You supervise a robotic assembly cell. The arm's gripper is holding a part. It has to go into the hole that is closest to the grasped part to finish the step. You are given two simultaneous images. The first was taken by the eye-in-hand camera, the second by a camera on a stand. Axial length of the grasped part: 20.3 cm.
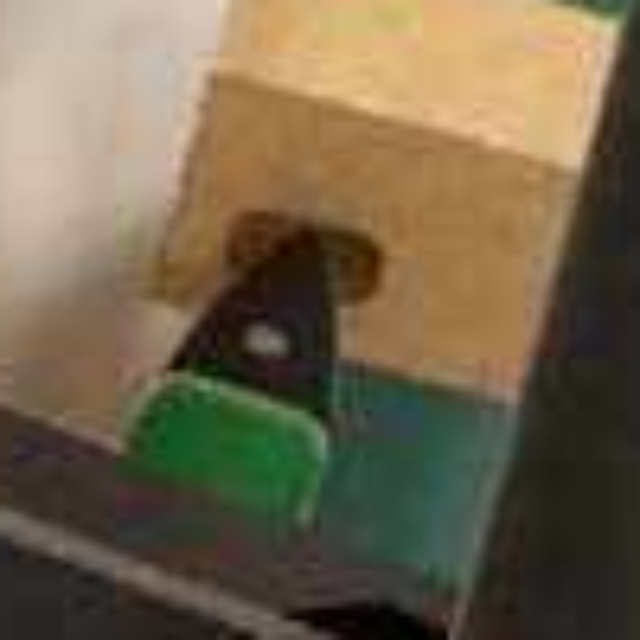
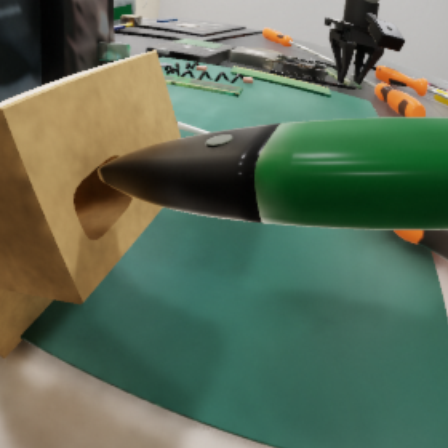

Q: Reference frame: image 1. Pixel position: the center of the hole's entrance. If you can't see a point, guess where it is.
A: [303, 258]
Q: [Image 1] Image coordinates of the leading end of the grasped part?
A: [311, 232]
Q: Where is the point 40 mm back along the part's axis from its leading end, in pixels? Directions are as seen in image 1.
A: [232, 437]
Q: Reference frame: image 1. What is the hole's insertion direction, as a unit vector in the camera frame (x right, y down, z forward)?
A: [0.15, -0.52, 0.84]
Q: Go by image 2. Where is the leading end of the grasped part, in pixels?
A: [102, 173]
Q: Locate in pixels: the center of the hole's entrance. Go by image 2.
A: [106, 195]
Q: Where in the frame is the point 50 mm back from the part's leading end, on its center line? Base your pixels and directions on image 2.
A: [349, 168]
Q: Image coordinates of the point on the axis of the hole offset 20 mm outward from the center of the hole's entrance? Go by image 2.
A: [188, 190]
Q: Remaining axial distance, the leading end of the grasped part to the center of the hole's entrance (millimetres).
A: 1.1 mm
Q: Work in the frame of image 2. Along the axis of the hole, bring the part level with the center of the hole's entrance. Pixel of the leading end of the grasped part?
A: [98, 173]
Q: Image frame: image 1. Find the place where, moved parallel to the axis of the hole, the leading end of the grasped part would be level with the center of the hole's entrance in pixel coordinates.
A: [312, 227]
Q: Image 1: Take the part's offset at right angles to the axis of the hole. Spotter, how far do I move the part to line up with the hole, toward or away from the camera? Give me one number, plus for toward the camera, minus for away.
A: -5.6 mm
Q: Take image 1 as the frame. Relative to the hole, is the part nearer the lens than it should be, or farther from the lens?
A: Nearer
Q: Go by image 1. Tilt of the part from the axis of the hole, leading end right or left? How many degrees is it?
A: right, 7°
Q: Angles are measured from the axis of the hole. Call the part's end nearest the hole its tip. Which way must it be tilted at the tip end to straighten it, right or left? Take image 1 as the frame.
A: left
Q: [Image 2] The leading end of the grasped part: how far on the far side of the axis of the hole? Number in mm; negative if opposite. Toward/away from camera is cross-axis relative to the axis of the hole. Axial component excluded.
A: -2.4
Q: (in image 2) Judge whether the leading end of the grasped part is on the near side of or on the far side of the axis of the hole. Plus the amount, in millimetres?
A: near side, 2.4 mm
